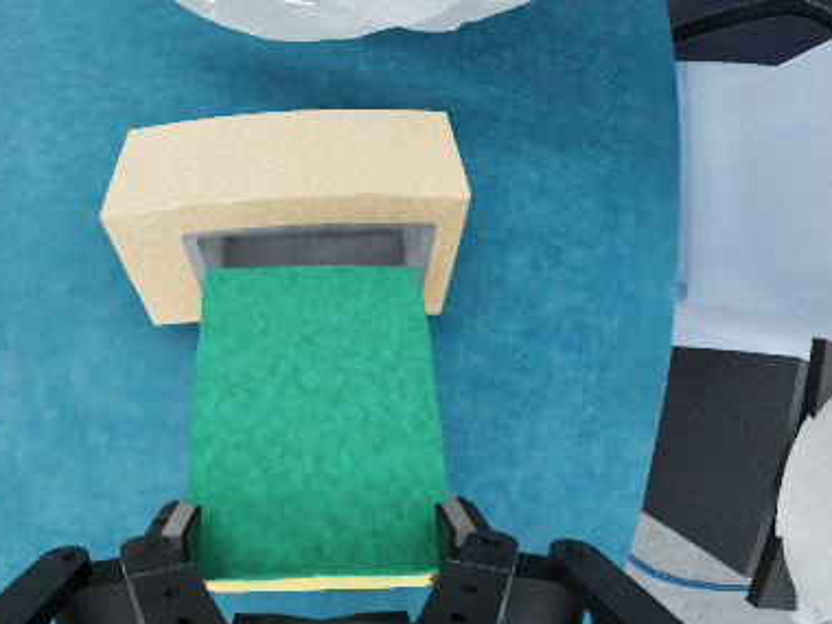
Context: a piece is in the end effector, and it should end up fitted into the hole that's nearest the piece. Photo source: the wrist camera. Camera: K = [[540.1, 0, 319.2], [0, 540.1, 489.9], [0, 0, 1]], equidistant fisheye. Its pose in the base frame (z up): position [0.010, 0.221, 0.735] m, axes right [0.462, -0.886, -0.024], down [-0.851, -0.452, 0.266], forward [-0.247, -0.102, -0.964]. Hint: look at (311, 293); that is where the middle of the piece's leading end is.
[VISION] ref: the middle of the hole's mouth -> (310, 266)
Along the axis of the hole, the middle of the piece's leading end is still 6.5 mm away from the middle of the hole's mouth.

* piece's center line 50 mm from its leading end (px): (313, 422)
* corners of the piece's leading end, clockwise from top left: (205, 265), (417, 263), (402, 321), (219, 323)
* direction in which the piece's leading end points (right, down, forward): [-0.02, -0.95, 0.31]
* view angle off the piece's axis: 51.3 deg
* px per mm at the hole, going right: 2.9
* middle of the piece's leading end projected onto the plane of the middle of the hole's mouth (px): (311, 279)
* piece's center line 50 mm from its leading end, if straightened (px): (312, 423)
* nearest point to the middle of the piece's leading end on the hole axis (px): (310, 280)
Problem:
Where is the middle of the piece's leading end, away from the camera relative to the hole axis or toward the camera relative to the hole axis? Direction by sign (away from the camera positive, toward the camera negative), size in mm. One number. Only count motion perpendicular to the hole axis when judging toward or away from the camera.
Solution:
7
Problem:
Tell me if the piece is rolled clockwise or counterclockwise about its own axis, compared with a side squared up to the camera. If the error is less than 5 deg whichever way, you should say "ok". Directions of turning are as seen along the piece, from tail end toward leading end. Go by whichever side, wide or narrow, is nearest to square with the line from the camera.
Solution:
ok
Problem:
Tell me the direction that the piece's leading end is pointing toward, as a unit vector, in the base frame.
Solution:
[0.72, 0.42, -0.55]
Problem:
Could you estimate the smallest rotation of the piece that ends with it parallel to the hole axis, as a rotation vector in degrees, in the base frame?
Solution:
[0, -1, 0]
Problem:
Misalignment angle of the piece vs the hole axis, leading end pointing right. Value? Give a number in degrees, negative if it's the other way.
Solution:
-0.5
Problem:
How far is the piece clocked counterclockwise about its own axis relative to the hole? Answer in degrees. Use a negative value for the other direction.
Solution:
-2.9
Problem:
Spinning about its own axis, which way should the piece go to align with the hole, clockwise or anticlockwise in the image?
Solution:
It should go anticlockwise.
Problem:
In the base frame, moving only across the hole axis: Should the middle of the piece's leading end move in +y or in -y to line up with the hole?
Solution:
+y
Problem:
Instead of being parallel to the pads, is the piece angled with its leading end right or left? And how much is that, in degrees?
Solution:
left, 0.4 deg
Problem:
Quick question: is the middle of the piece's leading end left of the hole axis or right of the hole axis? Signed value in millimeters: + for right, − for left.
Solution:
0
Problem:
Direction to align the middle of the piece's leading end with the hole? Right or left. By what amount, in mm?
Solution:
0 mm
